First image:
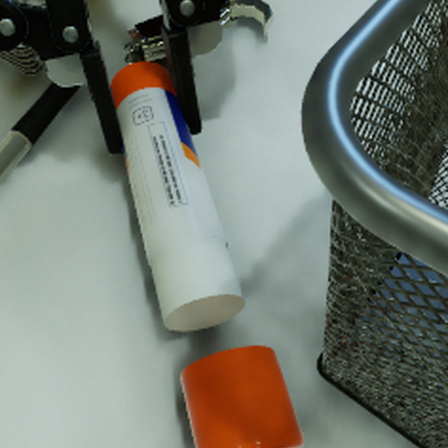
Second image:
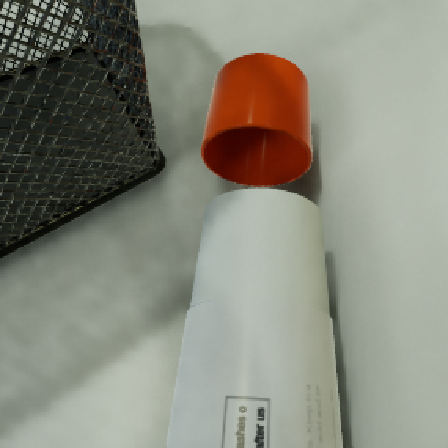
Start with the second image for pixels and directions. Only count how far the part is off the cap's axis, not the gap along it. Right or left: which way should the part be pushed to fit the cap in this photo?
It should be pushed to the left.

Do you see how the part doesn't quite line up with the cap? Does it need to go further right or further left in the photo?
It needs to go further left.

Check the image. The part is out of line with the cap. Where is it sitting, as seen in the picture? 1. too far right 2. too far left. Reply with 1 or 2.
1

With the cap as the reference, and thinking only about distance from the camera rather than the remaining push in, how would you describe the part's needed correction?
Further from the camera

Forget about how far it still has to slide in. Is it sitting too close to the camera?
Yes

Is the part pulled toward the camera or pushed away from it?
pulled
